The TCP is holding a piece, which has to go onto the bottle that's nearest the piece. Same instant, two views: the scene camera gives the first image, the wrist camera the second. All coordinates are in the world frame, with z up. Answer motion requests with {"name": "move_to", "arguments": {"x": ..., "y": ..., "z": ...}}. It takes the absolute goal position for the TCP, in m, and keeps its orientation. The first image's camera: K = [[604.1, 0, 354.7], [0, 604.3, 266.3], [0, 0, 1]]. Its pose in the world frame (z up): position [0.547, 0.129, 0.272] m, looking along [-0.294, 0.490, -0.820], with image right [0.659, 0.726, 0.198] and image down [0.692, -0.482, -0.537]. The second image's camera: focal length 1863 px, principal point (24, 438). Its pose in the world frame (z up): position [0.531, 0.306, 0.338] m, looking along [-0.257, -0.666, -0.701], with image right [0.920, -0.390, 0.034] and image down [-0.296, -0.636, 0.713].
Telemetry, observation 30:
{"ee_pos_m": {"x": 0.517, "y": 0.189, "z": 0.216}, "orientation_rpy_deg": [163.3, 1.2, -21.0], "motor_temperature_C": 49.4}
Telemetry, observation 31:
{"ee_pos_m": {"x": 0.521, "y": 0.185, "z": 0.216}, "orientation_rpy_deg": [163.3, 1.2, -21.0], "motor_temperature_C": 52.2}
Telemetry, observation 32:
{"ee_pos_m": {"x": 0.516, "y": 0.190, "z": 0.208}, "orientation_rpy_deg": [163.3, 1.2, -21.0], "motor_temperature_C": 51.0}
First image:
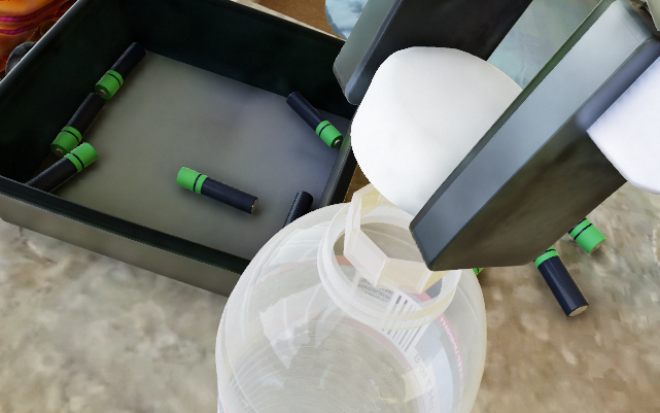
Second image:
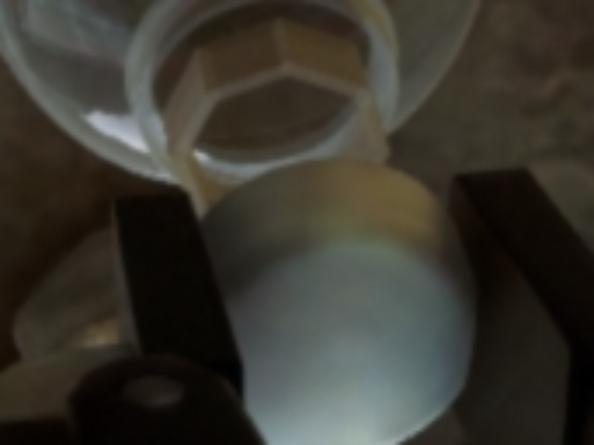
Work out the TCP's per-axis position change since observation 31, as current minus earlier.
{"x": -0.005, "y": 0.005, "z": -0.008}
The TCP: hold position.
{"name": "move_to", "arguments": {"x": 0.516, "y": 0.190, "z": 0.208}}
